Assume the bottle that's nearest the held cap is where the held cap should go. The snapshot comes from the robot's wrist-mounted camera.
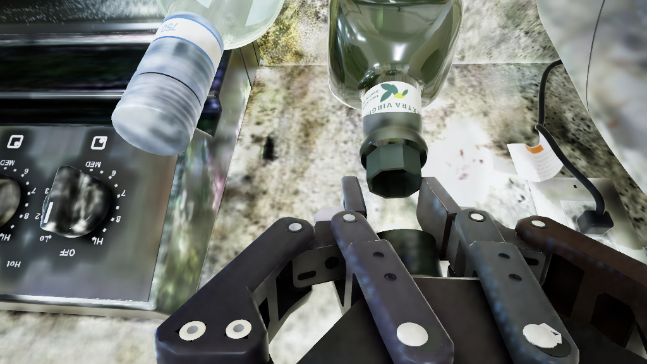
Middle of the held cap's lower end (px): (396, 245)
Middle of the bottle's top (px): (394, 184)
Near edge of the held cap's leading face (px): (396, 228)
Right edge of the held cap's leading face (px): (436, 241)
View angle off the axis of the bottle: 55.6°
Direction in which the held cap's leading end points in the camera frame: [-0.02, -0.84, 0.54]
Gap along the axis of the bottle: 29.8 mm
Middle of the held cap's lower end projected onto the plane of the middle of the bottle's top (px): (394, 184)
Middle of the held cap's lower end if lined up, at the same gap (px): (397, 244)

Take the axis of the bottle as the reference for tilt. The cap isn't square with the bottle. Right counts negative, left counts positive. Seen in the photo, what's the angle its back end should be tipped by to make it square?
4.7°

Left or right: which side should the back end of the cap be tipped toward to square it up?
Left

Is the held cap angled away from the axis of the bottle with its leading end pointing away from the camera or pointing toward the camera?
Toward

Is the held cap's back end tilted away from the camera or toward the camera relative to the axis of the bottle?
Away
